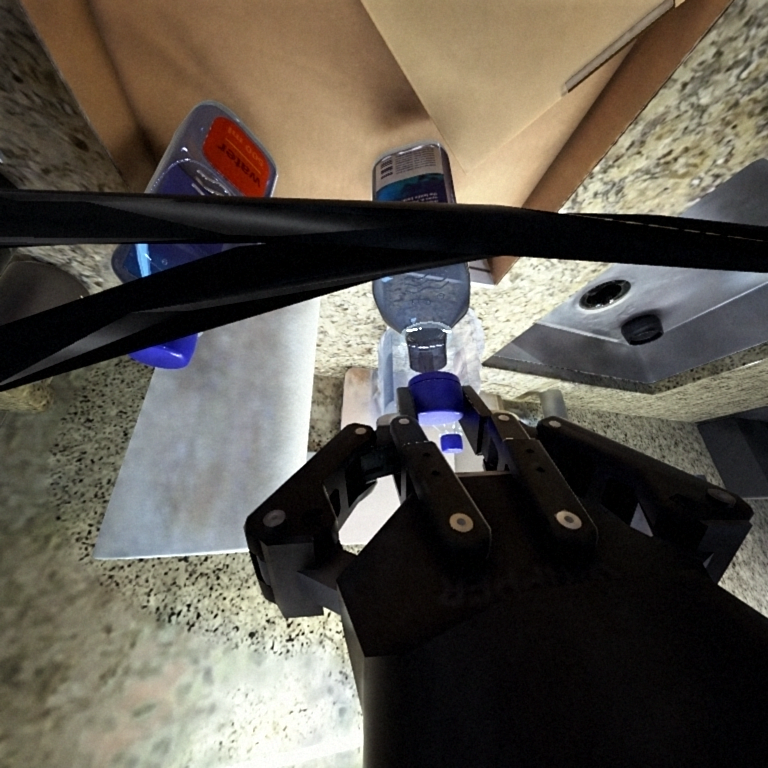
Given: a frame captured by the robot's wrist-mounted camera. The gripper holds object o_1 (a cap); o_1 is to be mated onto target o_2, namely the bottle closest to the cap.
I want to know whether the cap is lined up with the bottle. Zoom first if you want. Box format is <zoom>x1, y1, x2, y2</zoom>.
<zoom>370, 340, 480, 450</zoom>
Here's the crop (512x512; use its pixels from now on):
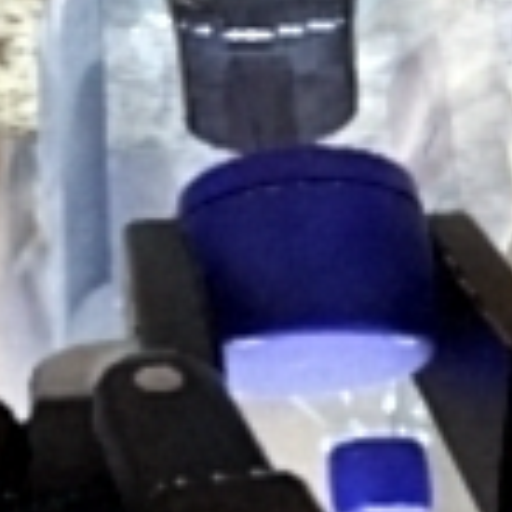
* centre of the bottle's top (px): (271, 114)
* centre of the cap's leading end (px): (293, 194)
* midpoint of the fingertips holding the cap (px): (291, 286)
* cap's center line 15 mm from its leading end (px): (304, 311)
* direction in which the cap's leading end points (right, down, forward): [-0.02, -0.92, 0.40]
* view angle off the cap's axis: 67°
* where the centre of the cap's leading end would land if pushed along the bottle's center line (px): (284, 95)
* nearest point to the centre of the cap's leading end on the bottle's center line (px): (279, 211)
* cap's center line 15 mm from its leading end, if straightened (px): (305, 310)
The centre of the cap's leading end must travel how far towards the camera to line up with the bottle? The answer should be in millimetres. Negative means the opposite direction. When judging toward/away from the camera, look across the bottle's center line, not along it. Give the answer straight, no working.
-5
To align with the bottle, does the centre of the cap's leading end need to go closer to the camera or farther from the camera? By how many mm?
5 mm farther
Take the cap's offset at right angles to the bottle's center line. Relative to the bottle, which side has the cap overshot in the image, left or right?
Right
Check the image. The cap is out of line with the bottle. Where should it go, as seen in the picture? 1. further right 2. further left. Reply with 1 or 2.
2
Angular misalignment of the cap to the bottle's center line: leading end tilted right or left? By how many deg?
0°
